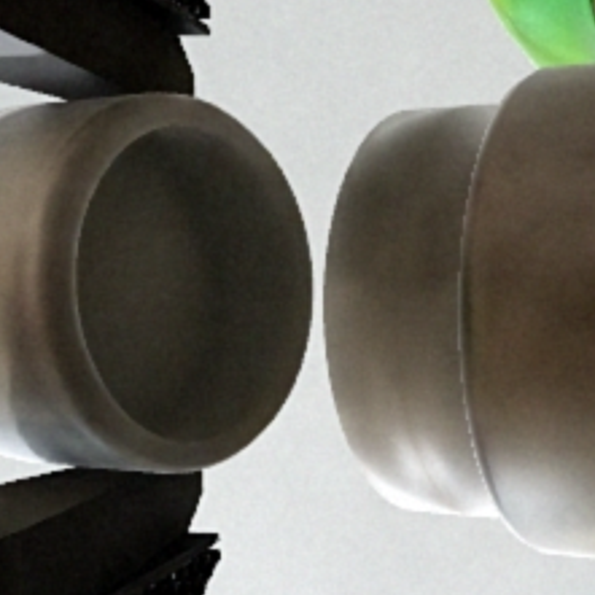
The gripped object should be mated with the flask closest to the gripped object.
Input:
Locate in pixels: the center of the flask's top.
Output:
(428, 313)
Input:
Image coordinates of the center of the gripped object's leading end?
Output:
(207, 286)
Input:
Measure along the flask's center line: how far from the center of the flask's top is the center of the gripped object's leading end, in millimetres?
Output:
47.2 mm
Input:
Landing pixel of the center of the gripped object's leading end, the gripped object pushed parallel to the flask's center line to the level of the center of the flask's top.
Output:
(467, 284)
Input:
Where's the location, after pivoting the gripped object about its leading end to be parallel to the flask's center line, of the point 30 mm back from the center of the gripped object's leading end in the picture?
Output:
(66, 287)
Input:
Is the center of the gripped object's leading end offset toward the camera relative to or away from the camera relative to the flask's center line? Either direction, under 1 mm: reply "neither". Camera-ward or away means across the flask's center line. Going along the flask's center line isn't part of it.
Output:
away
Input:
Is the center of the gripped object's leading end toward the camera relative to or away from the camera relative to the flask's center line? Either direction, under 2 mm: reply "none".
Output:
away
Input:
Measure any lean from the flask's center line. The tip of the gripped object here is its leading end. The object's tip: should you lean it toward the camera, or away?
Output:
away
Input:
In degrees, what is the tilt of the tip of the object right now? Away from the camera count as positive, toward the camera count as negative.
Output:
-2°
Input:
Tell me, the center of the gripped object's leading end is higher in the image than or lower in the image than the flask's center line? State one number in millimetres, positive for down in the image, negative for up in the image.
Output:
-4.1
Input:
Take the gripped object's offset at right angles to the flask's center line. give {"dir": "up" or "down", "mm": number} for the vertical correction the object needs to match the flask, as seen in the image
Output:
{"dir": "down", "mm": 4.1}
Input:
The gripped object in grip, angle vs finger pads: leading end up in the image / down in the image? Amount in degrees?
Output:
up, 1°
